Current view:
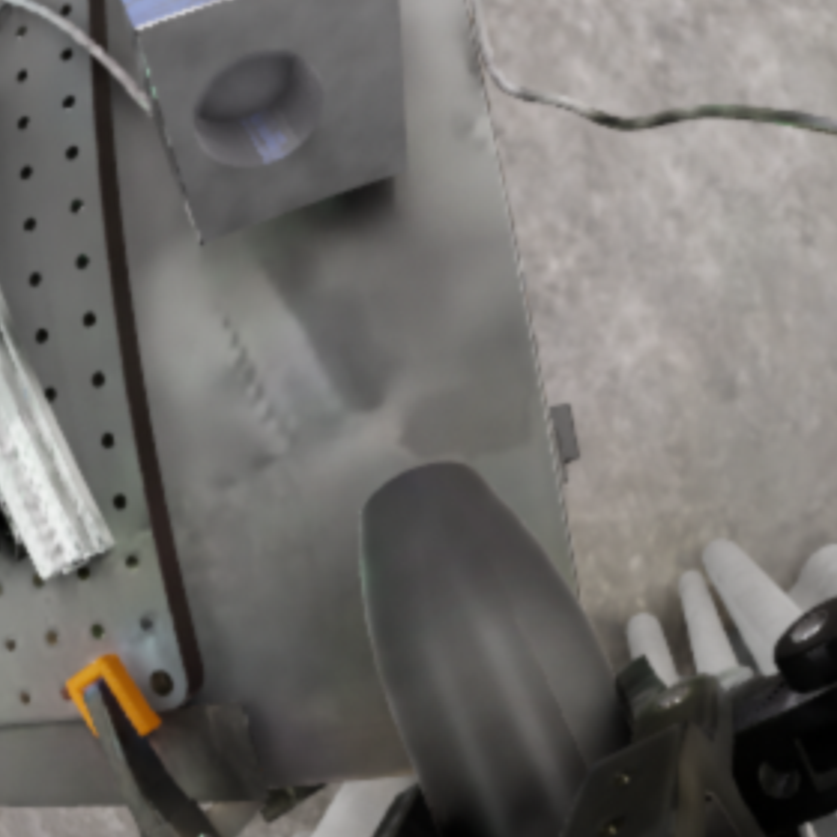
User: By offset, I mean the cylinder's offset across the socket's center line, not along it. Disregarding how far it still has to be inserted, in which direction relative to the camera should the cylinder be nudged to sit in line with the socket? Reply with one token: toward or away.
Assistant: away
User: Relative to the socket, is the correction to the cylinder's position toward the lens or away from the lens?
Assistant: Away from the lens
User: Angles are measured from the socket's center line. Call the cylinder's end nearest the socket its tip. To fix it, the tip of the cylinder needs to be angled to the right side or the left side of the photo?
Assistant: It needs to be angled to the left side.
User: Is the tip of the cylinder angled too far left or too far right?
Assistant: Too far right
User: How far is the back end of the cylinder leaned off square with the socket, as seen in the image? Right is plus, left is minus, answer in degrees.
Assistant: -5°
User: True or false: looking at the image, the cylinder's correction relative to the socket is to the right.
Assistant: True
